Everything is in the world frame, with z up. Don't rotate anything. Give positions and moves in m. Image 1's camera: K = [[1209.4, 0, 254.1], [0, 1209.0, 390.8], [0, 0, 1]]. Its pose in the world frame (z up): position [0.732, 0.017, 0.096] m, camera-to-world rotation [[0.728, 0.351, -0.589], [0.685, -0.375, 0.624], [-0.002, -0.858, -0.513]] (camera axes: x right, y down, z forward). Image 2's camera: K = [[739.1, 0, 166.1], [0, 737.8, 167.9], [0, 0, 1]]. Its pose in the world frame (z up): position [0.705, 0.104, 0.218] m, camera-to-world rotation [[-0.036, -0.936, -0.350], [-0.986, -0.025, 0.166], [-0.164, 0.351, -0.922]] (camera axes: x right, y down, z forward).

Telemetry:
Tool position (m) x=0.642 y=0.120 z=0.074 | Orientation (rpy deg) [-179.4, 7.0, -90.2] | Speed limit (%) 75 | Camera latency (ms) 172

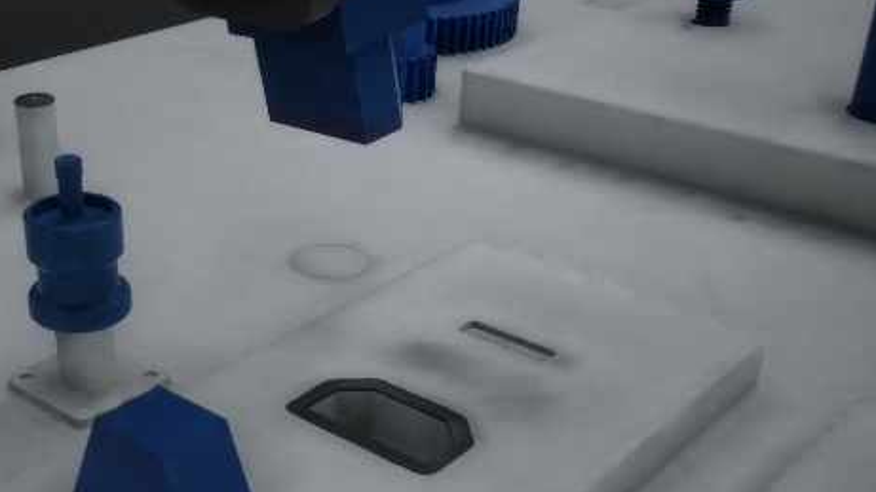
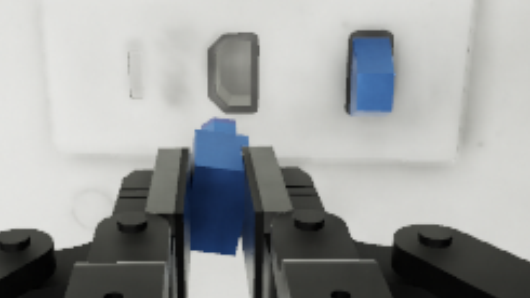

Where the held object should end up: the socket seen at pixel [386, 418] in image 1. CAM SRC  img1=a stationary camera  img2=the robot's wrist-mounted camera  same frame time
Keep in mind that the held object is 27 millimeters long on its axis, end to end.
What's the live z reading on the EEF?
0.074
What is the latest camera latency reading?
172 ms
